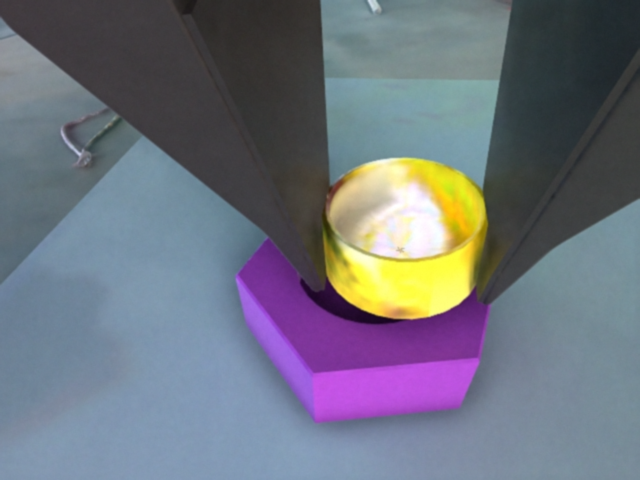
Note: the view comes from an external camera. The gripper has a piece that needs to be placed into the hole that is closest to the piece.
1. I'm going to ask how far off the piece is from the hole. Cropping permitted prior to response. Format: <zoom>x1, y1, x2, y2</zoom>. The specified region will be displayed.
<zoom>230, 140, 570, 480</zoom>
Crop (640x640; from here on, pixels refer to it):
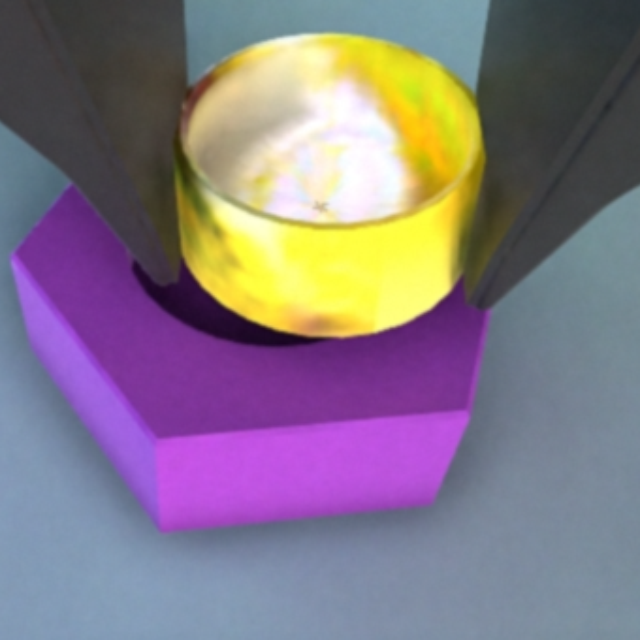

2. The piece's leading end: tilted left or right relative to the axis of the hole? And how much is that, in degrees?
right, 4 degrees

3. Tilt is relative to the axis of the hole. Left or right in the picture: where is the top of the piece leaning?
Left

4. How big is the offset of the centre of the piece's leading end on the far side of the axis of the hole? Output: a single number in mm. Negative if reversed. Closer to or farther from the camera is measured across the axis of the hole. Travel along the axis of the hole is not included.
-2

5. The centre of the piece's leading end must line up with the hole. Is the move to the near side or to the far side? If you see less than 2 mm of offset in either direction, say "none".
far side

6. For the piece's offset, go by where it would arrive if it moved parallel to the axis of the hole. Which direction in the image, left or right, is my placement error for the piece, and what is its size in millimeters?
Right, 7 mm

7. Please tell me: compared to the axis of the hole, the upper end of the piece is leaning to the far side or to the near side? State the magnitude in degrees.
near side, 4 degrees

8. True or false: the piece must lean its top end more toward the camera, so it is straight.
False

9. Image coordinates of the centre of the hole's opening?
[264, 232]

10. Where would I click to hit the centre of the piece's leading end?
[319, 221]

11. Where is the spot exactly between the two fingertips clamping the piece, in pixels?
[310, 252]

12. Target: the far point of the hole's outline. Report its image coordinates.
[277, 146]

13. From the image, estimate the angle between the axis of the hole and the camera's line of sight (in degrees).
45 degrees

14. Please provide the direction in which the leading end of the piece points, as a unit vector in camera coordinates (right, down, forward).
[0.10, 0.71, 0.70]

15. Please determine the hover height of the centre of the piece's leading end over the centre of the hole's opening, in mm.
6 mm

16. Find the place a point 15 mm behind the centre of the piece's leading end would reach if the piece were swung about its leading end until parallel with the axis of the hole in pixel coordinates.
[332, 133]

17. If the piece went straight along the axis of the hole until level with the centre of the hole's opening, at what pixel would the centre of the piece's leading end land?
[314, 251]

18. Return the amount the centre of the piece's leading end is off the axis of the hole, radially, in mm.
8 mm
